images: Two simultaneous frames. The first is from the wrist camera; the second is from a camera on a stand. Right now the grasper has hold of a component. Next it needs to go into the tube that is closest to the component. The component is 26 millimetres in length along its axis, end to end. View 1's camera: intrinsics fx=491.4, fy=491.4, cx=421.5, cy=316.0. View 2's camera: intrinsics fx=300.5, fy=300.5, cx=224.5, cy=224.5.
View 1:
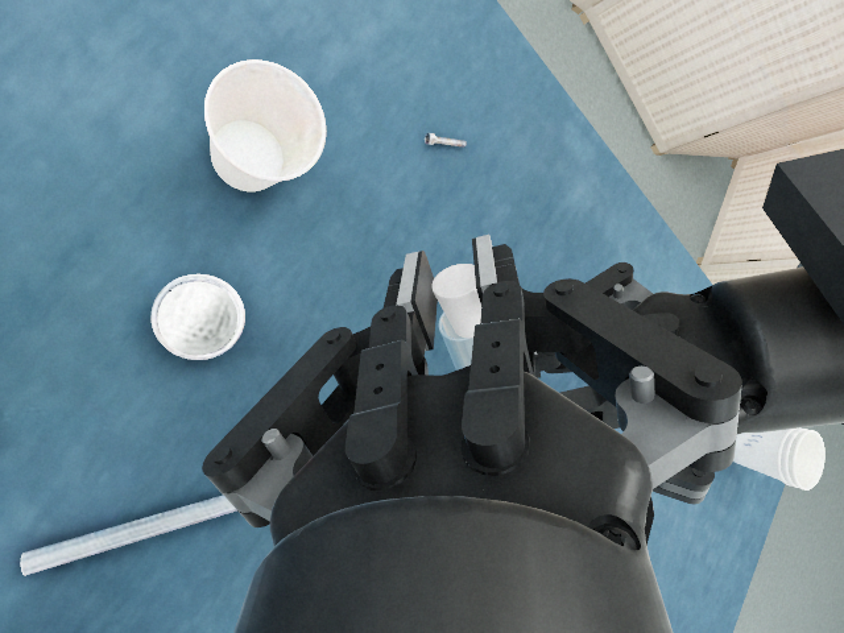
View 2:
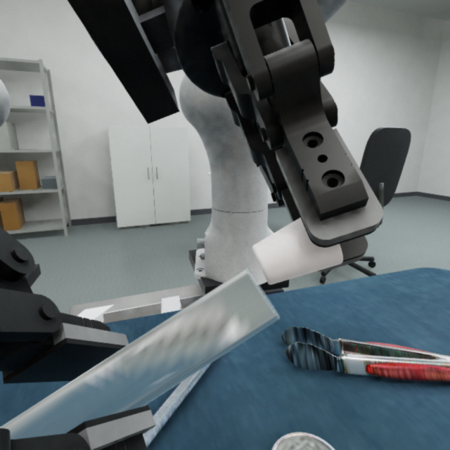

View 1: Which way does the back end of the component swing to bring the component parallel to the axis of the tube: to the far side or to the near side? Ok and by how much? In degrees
near side, 9°
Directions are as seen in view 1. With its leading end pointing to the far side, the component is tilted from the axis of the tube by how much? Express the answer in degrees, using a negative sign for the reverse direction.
-9
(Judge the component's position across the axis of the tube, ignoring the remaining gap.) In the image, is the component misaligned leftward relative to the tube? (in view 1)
No
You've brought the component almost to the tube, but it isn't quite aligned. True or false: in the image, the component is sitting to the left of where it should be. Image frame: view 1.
False
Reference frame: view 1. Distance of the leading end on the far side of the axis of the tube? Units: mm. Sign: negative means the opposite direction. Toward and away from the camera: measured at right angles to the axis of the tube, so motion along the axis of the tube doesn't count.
-8
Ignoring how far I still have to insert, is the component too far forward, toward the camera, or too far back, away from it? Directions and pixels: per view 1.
It's too far forward.
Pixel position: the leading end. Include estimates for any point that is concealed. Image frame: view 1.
(472,326)
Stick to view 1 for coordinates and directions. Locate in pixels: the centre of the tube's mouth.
(461,320)
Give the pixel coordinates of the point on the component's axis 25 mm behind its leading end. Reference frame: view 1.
(457,281)
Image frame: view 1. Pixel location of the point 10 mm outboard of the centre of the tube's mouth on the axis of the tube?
(456,306)
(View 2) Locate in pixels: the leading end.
(260,265)
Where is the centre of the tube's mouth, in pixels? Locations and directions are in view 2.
(263,292)
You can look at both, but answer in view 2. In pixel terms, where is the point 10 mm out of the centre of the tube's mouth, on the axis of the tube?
(287,277)
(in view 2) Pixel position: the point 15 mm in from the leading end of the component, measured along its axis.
(299,248)
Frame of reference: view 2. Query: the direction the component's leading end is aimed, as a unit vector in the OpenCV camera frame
[-0.91, 0.41, 0.06]
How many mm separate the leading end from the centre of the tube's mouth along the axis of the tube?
4 mm
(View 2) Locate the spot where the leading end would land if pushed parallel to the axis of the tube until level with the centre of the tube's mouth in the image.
(250,271)
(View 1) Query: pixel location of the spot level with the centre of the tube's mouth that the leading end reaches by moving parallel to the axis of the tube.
(473,331)
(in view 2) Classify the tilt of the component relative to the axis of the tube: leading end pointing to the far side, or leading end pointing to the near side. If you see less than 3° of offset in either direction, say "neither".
neither
